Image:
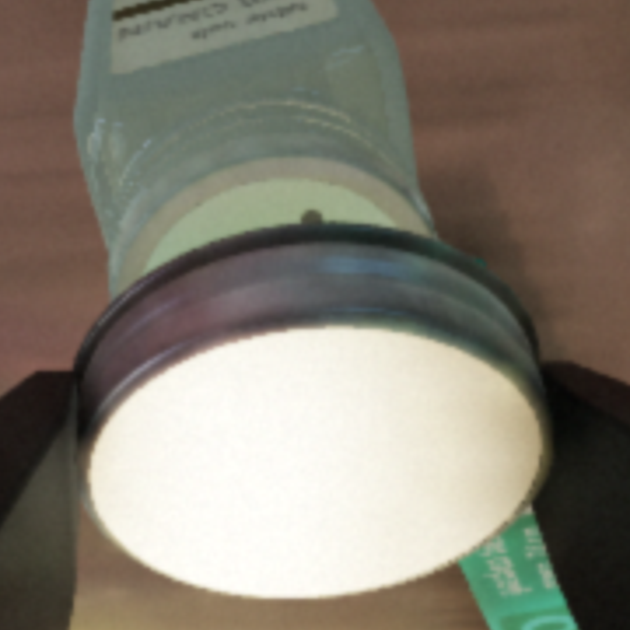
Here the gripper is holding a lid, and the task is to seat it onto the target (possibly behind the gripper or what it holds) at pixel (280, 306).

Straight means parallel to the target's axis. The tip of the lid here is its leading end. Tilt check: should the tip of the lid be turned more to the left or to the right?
left
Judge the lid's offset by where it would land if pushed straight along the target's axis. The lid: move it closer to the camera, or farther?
Farther
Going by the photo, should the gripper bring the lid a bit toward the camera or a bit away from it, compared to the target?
A bit away from the camera, 4.2 mm.
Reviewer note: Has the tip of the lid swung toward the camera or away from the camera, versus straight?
The tip has swung 12° toward the camera.
